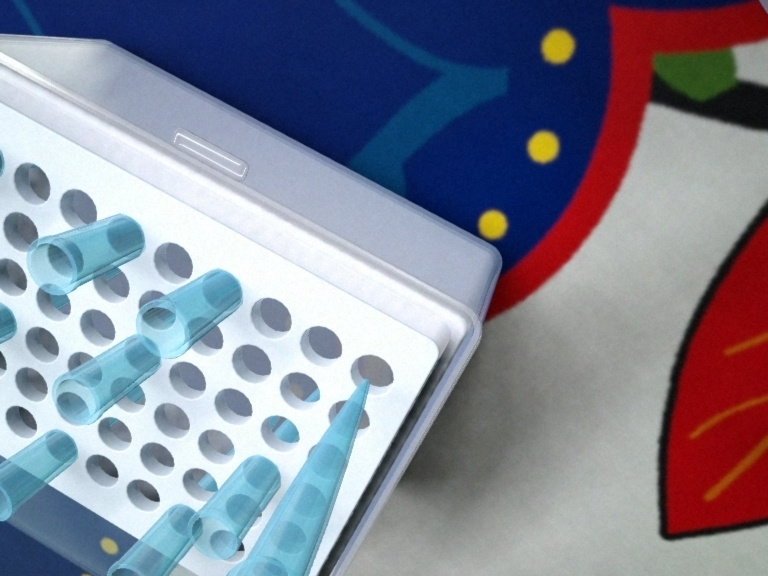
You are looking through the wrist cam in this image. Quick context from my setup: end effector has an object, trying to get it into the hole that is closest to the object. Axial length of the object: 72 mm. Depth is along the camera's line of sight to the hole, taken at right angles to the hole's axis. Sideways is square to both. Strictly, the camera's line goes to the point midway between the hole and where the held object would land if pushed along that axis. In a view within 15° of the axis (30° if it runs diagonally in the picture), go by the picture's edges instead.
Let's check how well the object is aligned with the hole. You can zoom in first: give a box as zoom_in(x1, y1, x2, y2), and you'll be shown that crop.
zoom_in(270, 330, 420, 480)
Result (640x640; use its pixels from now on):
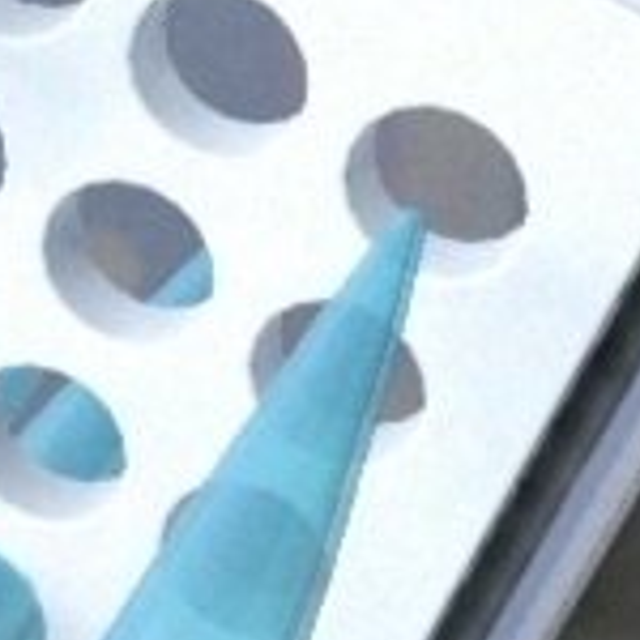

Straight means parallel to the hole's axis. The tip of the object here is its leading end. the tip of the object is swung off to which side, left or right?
left

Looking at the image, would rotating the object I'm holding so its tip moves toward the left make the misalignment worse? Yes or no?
Yes

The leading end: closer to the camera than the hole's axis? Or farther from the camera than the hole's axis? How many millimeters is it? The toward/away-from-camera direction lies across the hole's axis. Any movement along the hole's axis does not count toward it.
farther, 0.4 mm

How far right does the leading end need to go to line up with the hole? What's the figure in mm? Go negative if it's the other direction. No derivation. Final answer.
0.2

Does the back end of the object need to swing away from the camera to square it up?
Yes

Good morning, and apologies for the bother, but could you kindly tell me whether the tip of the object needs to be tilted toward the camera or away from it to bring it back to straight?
Toward

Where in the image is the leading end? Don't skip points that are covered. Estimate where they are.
[409, 225]

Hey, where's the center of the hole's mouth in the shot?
[435, 195]

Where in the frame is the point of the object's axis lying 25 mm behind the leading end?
[257, 544]

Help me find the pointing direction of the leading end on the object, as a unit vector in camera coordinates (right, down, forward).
[0.18, -0.30, 0.94]

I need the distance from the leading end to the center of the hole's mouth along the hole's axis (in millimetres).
2.4 mm

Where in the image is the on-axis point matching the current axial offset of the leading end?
[418, 221]

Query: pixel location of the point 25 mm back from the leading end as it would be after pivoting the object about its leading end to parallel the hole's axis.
[190, 549]

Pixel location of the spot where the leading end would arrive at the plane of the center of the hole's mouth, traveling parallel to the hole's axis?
[427, 199]
